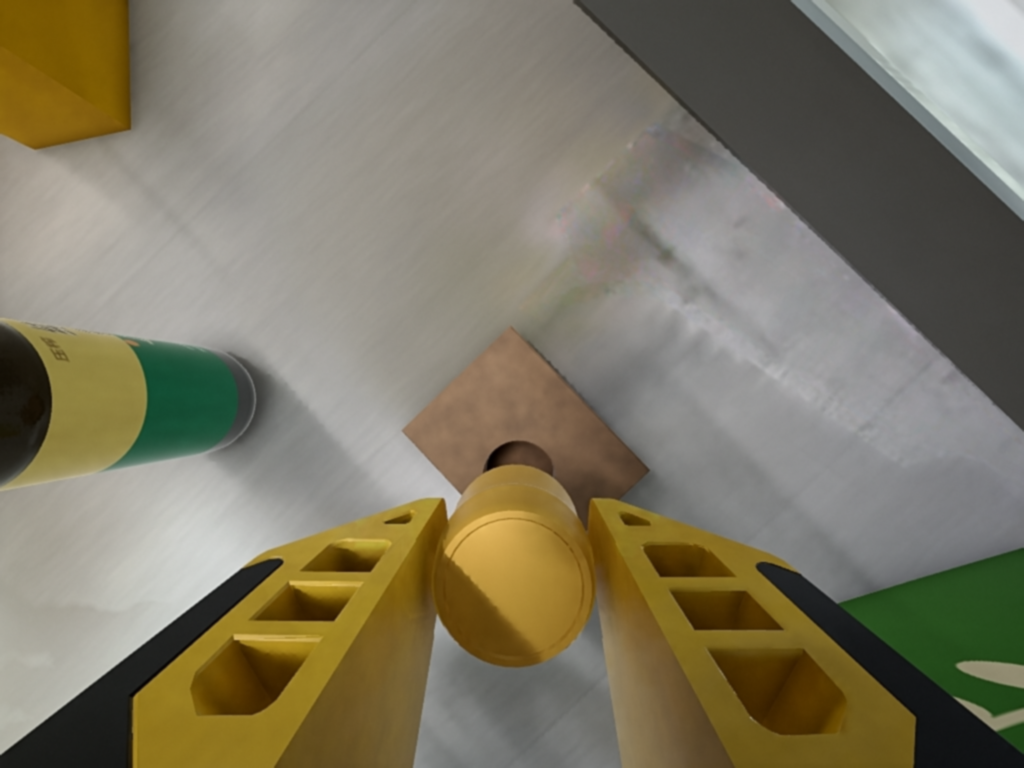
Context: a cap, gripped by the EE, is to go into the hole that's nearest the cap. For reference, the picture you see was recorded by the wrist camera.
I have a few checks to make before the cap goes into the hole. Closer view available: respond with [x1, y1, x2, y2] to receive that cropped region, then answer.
[340, 370, 650, 680]
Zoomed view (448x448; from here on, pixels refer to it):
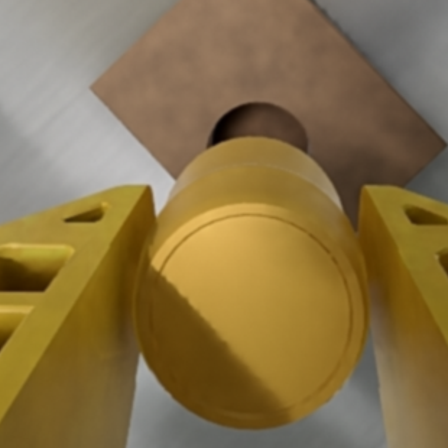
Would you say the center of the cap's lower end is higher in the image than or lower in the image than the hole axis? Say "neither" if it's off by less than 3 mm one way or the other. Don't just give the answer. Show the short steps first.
Leading end at (253, 224), hole at (258, 154)
Gap along the axis ≈ 92.2 mm
Pushed straight in, it lands at (262, 137)
Its miss has a component of 17.6 px up in the image
Scale that way ≈ 2.85 px/mm
Offset = 17.6 / 2.85 = 6.2 mm
Final answer: Higher
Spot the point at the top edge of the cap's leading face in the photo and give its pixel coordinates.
(253, 136)
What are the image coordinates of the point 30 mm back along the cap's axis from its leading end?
(251, 301)
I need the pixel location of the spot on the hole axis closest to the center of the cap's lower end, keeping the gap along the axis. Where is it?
(247, 257)
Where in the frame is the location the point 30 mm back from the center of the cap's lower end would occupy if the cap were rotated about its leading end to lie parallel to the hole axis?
(246, 297)
